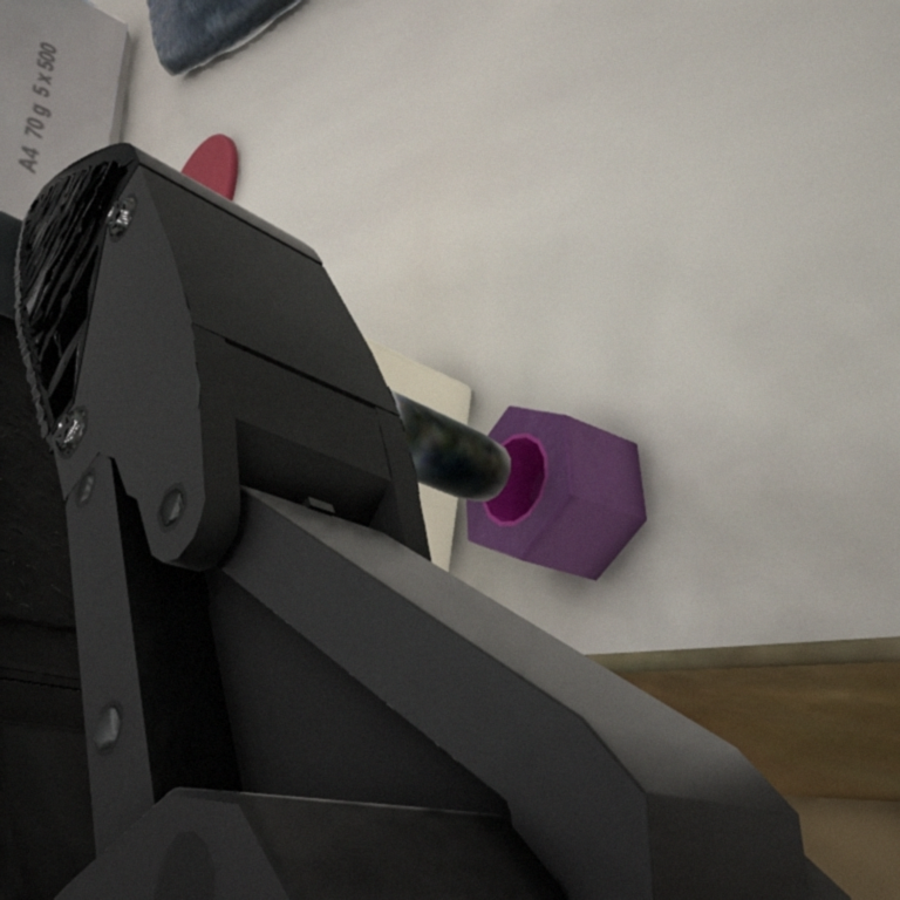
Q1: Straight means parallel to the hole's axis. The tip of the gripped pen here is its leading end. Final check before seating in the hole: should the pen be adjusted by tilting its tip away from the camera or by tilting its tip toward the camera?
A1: It should be adjusted by tilting its tip 7° toward the camera.
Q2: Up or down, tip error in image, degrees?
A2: Down 3°
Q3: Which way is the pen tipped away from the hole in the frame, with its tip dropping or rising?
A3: dropping
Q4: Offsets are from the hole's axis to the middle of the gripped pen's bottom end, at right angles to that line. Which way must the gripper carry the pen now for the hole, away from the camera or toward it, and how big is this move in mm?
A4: Away from the camera, 5.5 mm.
